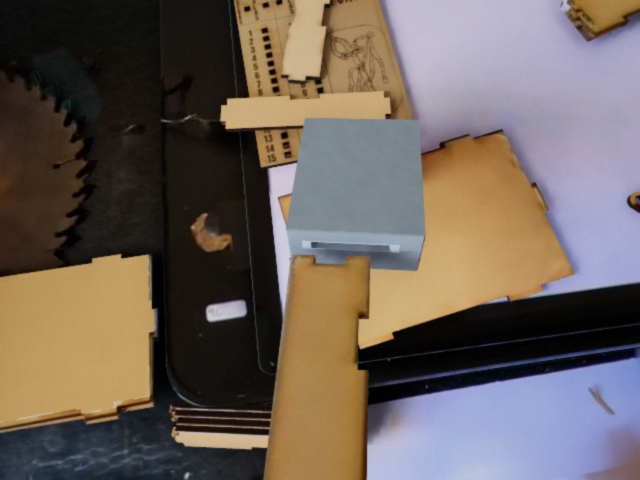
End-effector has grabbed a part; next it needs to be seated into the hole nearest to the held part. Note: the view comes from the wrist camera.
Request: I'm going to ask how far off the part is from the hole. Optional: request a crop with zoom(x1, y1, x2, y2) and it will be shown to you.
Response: zoom(140, 100, 520, 480)
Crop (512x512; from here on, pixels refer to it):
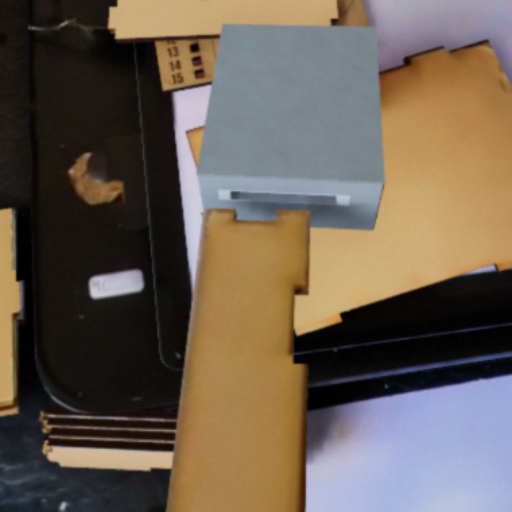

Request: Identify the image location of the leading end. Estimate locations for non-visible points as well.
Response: (256, 212)

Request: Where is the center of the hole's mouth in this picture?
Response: (283, 197)

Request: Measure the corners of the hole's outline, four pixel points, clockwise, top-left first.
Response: (229, 191), (337, 195), (336, 204), (230, 199)

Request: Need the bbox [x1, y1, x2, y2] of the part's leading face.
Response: [203, 208, 310, 215]

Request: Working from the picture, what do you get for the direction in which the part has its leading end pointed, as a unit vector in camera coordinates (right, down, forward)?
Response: [0.07, -0.85, 0.53]

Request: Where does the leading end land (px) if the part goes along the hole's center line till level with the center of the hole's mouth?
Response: (258, 193)

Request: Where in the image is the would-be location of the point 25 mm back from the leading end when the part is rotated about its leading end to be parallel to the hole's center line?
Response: (247, 308)

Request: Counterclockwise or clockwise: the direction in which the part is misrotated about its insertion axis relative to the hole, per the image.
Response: counterclockwise

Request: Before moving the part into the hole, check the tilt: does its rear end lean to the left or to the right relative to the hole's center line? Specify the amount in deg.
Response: 1.1° right

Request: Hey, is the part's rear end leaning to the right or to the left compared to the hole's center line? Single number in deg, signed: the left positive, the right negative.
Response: -1.1

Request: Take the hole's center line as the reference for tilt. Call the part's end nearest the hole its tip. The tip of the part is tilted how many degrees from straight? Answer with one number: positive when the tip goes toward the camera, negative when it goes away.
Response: +4.5°

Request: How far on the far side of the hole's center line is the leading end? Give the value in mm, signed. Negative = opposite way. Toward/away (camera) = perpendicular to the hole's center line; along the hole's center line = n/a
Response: -0.7

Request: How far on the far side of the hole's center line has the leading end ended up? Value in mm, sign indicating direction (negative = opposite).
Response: -0.7
